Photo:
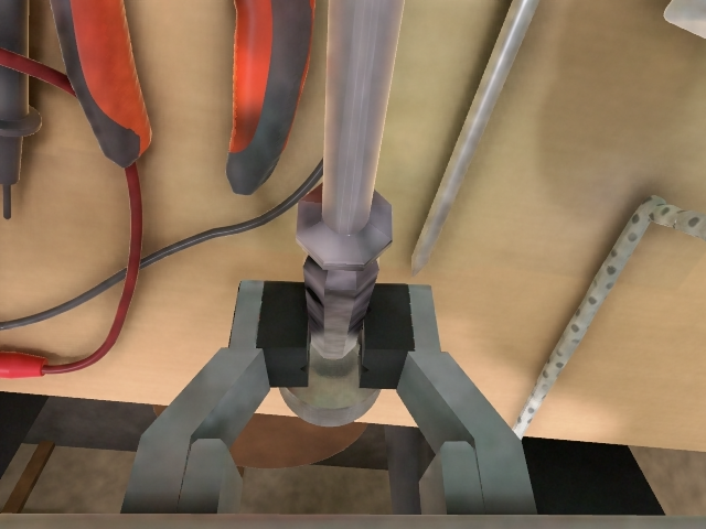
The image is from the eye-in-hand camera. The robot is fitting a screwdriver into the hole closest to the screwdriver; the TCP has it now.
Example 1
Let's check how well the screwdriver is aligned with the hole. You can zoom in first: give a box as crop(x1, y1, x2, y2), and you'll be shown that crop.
crop(270, 250, 440, 420)
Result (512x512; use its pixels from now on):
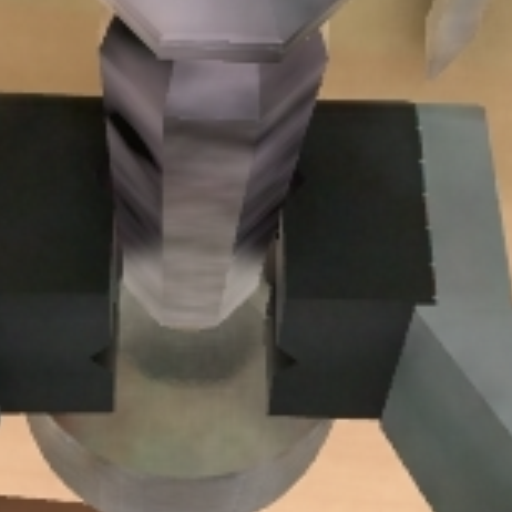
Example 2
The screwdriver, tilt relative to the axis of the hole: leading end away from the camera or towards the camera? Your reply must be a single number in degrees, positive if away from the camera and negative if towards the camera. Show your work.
If it were straight, the screwdriver would be seen about 20° from end-on
It's seen about 12° from end-on
Its back end leans 20 - 12 = 8° towards the camera, so its leading end points away from the camera
=> 8
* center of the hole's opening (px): (188, 292)
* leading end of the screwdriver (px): (189, 276)
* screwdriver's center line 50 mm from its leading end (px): (208, 90)
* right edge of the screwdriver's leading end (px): (245, 281)
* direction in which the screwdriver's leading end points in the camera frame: [-0.06, 0.36, 0.93]
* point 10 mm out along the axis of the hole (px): (192, 253)
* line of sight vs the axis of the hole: 19°
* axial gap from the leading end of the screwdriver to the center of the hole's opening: 3.3 mm
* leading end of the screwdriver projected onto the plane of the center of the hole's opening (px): (188, 288)
